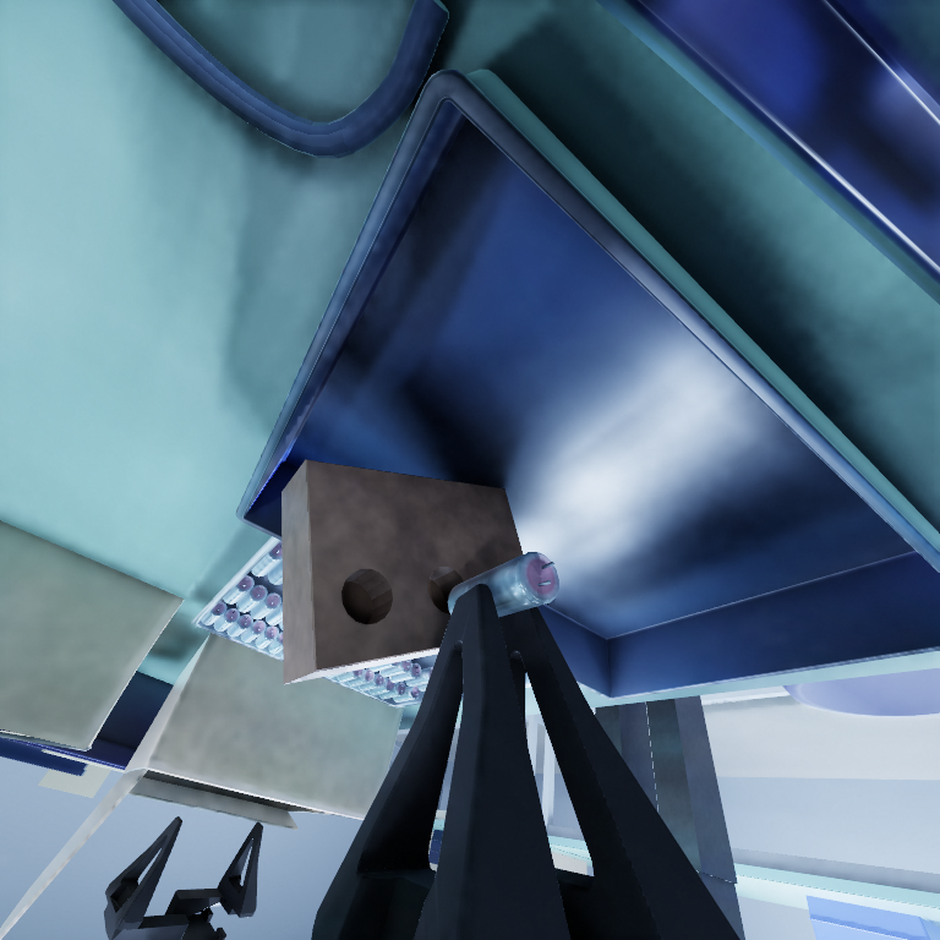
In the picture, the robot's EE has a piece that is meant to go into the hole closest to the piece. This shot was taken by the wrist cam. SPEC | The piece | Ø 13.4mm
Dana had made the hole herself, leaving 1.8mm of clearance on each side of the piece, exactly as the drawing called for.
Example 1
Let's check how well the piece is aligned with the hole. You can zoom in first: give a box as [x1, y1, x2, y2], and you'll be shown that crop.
[400, 510, 600, 710]
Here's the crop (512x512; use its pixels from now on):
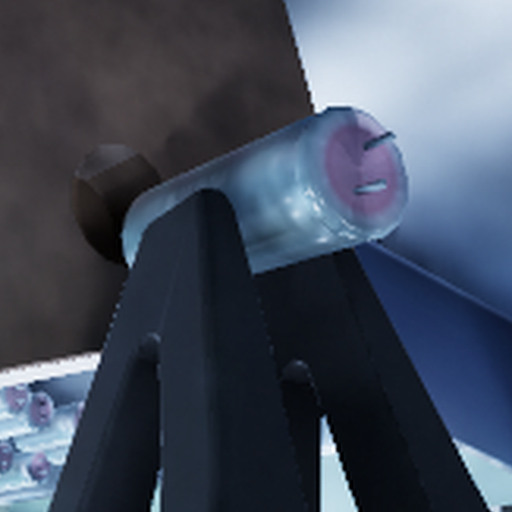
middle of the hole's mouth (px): x=122, y=203
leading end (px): x=165, y=241
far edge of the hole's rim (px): x=165, y=185
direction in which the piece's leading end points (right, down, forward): [-0.50, 0.43, 0.75]
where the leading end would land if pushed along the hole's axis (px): x=118, y=261
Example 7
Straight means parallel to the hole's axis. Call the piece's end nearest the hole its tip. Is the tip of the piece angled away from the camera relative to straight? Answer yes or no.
yes
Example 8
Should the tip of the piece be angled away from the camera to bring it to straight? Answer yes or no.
no
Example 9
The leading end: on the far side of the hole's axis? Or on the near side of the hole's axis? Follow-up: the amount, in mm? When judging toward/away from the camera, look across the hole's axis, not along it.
near side, 4 mm
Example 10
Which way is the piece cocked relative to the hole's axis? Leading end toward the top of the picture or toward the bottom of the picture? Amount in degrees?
up, 1°
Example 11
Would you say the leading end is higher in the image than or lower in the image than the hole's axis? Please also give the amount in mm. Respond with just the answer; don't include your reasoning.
lower, 7 mm
